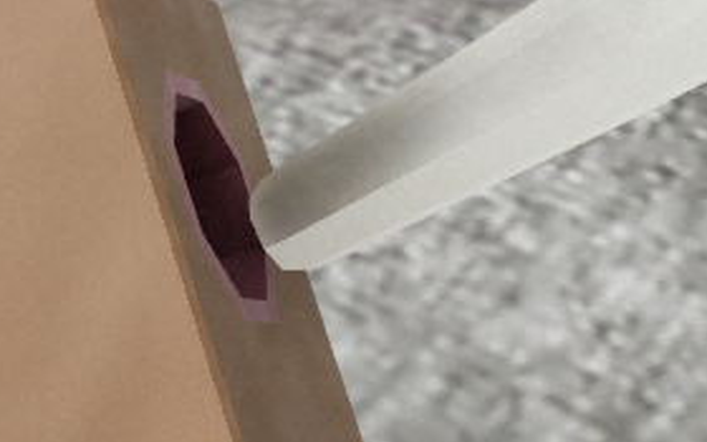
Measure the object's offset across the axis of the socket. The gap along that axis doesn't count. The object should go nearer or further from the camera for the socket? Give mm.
Nearer, 3.2 mm.
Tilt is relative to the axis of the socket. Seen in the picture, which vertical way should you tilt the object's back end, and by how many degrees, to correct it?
Down, 8°
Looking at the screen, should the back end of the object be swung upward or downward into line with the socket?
downward
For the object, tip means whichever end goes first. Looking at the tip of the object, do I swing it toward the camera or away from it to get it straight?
Toward
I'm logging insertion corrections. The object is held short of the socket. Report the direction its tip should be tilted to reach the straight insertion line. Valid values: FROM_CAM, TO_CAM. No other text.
TO_CAM
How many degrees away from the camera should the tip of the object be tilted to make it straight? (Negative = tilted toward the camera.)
-6°
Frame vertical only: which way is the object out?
Toward the bottom
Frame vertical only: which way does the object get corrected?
Toward the top
